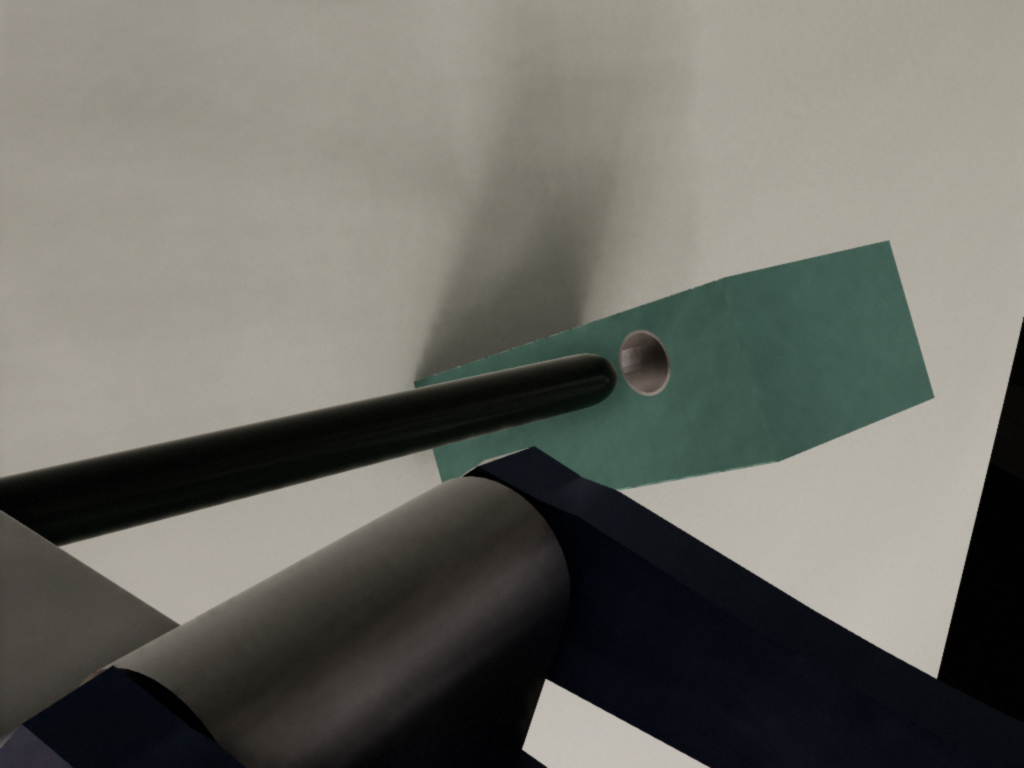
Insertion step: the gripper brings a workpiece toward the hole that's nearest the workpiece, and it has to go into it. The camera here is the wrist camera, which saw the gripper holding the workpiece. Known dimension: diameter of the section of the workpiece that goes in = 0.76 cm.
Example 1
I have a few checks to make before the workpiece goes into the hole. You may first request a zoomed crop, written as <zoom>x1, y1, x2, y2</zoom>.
<zoom>480, 210, 760, 490</zoom>
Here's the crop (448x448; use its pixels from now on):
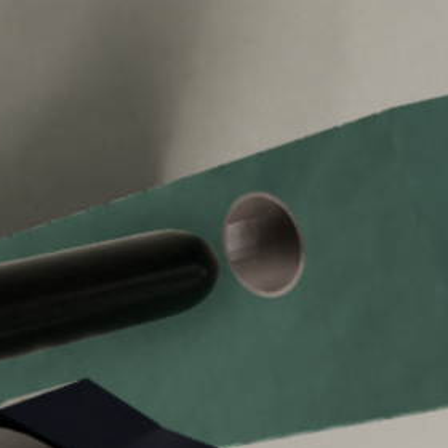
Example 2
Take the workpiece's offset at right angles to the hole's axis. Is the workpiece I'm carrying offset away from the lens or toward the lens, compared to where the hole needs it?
It's offset away from the lens.
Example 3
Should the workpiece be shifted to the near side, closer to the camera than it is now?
Yes
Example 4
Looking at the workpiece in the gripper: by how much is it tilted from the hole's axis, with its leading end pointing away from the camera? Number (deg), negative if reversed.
7
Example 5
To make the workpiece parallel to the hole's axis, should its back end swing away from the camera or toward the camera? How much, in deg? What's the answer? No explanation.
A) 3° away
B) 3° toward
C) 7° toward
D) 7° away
D
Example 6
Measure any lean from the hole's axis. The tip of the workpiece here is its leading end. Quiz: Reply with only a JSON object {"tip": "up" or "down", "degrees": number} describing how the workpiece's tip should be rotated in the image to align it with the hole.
{"tip": "up", "degrees": 2}
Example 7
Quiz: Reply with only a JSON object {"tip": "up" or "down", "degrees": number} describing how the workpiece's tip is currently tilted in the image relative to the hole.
{"tip": "down", "degrees": 2}
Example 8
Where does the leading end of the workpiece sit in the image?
(207, 263)
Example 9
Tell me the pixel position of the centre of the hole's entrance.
(262, 244)
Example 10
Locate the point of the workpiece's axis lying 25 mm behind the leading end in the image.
(22, 306)
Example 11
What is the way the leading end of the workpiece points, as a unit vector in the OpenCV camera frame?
[0.65, -0.15, 0.74]
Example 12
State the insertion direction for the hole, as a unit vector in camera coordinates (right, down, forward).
[0.72, -0.20, 0.66]
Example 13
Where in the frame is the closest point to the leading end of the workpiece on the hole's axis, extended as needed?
(223, 256)
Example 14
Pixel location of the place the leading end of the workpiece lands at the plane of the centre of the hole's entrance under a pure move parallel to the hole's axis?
(247, 251)
